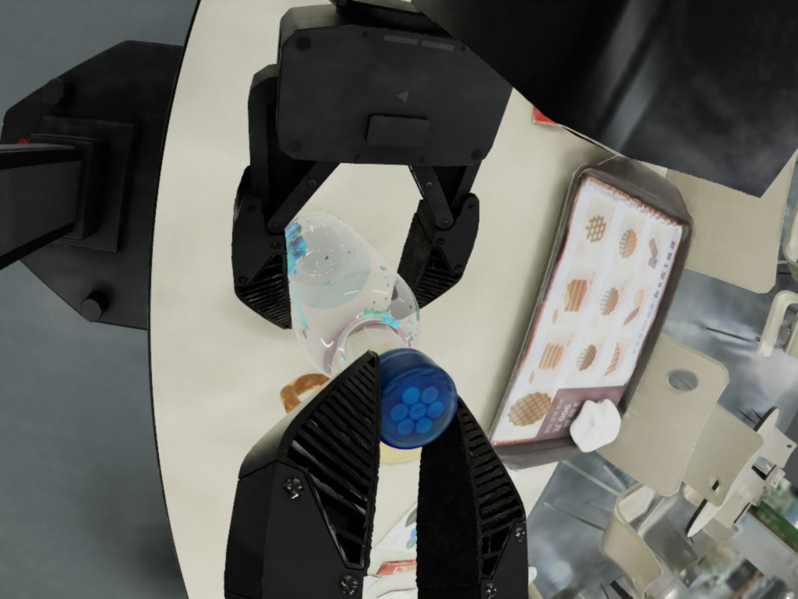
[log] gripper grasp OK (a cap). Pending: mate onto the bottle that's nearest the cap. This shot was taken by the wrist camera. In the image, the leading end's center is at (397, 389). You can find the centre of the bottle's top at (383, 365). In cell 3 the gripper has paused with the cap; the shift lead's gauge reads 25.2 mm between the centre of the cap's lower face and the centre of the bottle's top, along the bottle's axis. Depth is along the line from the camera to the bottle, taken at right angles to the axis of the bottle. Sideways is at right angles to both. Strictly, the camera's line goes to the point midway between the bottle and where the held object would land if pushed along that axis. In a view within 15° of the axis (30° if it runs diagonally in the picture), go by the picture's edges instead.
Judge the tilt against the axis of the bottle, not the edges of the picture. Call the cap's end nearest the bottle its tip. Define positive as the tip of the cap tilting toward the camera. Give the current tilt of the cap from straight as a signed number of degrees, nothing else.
-5
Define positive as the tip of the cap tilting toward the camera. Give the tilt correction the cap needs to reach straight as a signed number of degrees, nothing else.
5
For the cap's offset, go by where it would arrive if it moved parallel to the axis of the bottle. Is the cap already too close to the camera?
Yes
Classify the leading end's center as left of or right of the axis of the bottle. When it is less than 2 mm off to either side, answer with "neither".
neither
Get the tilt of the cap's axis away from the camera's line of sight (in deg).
34°
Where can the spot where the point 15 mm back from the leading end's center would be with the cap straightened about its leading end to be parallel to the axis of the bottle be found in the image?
(413, 414)
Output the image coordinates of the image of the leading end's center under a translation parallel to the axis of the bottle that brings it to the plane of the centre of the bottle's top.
(377, 355)
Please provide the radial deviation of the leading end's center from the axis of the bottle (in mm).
5.4 mm
